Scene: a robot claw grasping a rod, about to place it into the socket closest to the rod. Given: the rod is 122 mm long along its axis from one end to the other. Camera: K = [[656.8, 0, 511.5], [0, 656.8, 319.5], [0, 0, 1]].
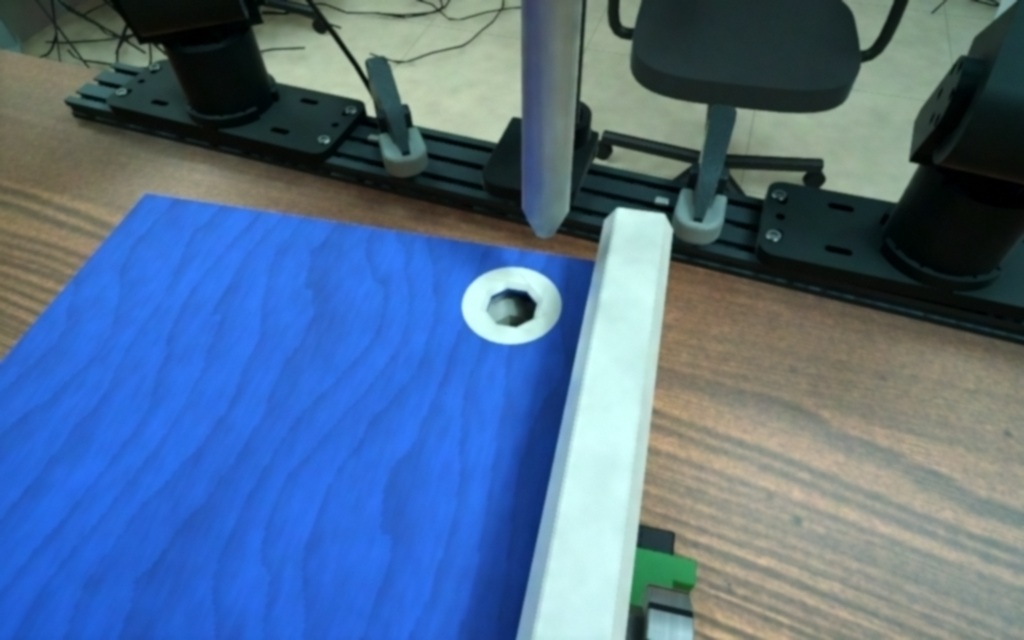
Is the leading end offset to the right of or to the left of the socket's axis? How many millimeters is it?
5.8 mm right
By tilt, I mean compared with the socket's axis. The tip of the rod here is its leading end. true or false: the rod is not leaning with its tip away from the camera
true
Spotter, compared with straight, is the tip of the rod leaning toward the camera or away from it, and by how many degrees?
Toward the camera, 2°
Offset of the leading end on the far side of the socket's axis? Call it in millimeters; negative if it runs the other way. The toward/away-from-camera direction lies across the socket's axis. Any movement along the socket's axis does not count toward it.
3.4
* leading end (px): (544, 232)
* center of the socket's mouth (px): (511, 303)
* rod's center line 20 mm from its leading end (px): (547, 128)
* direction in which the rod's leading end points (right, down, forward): [0.02, 0.65, 0.76]
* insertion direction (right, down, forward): [0.02, 0.62, 0.79]
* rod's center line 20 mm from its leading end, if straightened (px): (547, 131)
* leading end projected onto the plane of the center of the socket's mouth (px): (543, 289)
